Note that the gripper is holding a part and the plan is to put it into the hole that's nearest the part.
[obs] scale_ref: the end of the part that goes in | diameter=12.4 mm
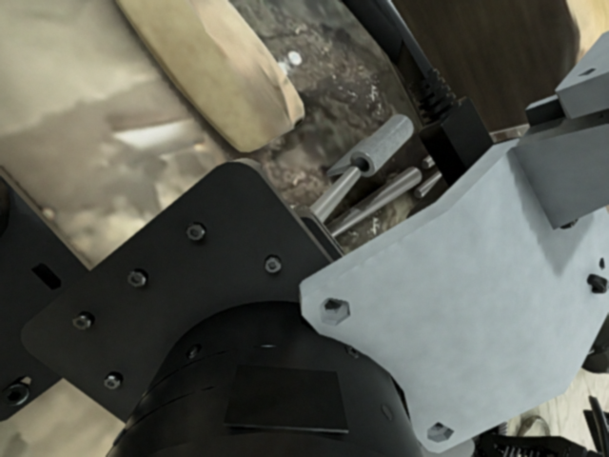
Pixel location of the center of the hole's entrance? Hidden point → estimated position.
[362, 164]

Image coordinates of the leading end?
[355, 171]

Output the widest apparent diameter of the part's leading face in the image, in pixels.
14 px

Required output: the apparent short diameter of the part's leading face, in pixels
10 px

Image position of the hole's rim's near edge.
[366, 160]

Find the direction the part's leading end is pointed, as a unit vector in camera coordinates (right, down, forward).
[0.58, -0.65, 0.49]

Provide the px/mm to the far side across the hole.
0.9

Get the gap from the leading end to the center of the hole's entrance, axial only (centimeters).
0.47 cm

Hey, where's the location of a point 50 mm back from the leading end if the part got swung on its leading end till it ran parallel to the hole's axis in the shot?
[313, 212]

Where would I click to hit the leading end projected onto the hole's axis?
[358, 168]

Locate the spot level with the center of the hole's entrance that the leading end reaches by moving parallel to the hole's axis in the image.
[358, 168]

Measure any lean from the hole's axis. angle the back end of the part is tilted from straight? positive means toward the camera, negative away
+7°

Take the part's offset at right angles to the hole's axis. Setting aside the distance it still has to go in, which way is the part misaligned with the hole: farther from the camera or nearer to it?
Farther

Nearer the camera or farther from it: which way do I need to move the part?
Nearer the camera.
